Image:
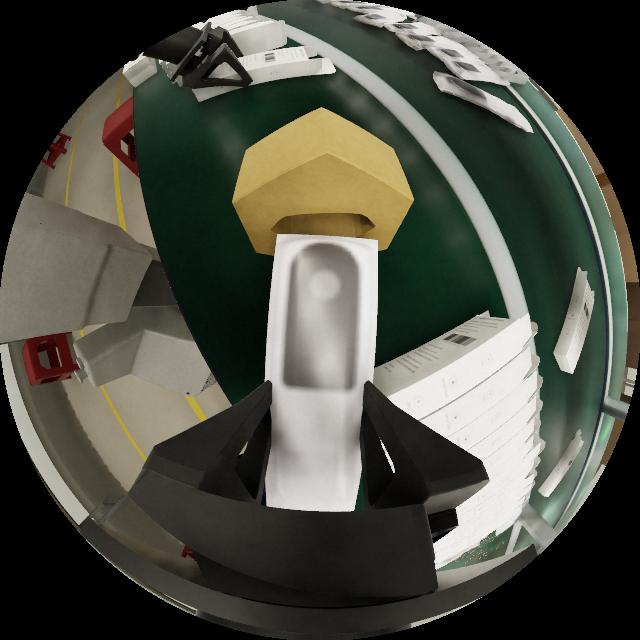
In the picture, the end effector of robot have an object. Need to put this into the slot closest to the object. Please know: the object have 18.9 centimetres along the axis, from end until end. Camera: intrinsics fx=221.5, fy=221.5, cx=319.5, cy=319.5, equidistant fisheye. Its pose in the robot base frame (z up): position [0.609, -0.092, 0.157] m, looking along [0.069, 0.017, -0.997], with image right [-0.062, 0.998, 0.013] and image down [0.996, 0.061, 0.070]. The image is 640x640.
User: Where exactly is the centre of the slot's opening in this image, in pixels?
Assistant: (323, 226)
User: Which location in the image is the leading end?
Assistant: (327, 236)
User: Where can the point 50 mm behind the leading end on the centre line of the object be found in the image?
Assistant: (321, 330)
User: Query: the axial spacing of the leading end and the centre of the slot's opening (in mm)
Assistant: 4.3 mm
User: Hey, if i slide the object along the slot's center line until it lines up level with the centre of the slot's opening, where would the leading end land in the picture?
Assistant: (327, 229)
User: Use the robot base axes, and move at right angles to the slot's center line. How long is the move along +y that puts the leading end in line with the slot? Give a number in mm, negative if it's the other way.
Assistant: -2.1
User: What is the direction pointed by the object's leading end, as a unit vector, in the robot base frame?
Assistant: [-0.99, 0.00, -0.14]
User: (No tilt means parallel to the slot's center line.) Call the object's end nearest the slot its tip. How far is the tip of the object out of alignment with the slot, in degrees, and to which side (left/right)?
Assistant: 6 degrees, right
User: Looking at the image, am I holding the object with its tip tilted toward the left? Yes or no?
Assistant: No
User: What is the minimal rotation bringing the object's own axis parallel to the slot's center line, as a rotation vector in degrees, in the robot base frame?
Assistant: [-1, -8, 6]
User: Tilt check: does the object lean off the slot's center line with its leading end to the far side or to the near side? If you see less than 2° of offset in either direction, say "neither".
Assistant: Near side
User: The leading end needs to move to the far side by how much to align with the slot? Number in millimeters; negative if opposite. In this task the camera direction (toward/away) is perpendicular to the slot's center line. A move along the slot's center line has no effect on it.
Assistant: -2.9
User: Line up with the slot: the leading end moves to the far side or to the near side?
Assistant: Near side
